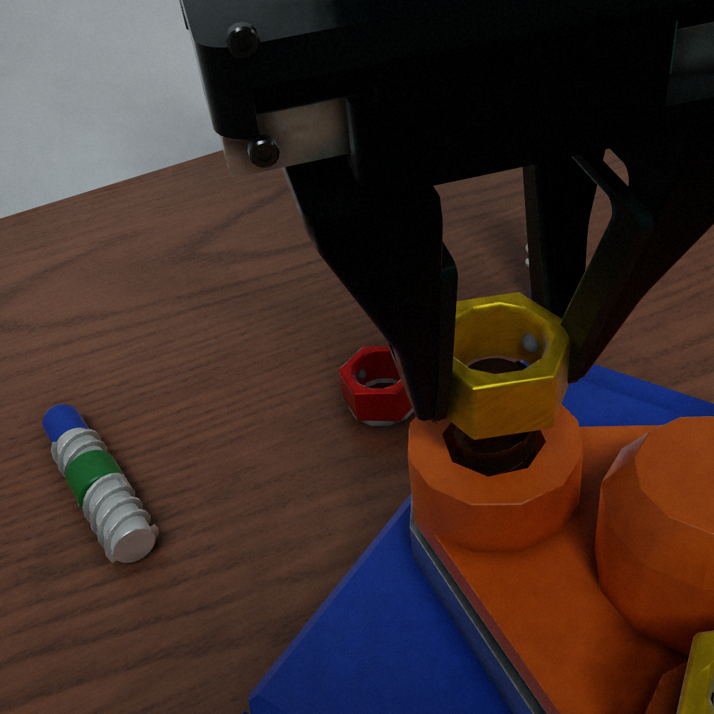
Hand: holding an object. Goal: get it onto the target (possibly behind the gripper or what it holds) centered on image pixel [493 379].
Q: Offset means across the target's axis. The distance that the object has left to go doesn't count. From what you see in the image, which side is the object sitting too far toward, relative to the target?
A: The right

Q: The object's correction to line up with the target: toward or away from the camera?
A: Away

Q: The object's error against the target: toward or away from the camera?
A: Toward
